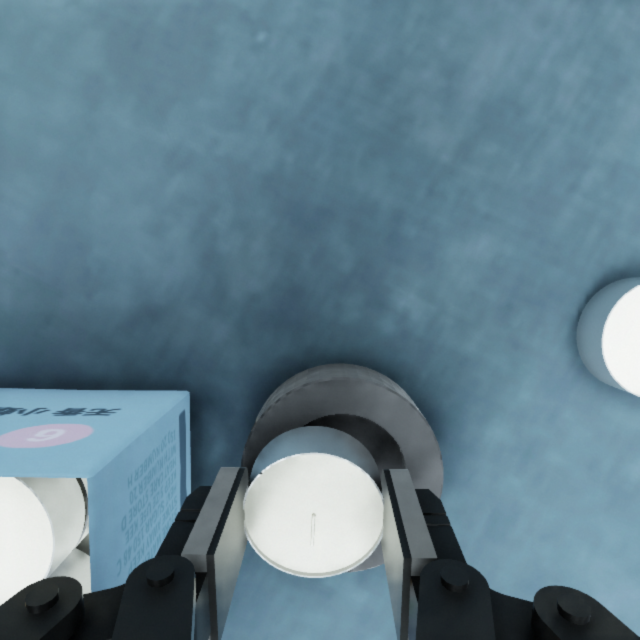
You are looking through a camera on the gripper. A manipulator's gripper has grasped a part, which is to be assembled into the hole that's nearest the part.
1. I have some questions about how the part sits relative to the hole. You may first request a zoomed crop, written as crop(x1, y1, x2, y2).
crop(160, 350, 440, 630)
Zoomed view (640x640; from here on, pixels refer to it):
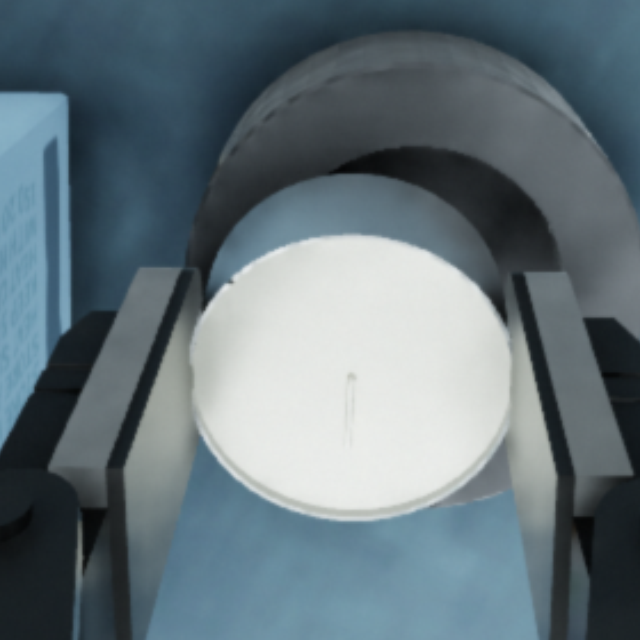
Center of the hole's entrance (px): [415, 292]
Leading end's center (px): [355, 306]
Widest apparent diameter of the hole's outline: 299 px
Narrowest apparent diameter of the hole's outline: 286 px
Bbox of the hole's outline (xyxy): [266, 147, 564, 433]
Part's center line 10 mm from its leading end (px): [352, 355]
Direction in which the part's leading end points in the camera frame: [0.02, -0.25, 0.97]
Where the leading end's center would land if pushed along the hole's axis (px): [355, 289]
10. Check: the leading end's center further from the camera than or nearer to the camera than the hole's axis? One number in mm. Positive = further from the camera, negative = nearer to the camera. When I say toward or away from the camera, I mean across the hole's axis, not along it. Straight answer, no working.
-0.6
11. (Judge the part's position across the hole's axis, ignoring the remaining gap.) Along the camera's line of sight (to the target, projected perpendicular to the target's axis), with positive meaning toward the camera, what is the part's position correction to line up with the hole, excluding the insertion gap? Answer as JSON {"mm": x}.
{"mm": -0.6}
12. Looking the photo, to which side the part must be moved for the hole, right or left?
Right
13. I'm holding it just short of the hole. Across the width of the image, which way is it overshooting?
To the left.
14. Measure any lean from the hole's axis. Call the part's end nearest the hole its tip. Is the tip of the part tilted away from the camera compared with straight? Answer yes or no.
no
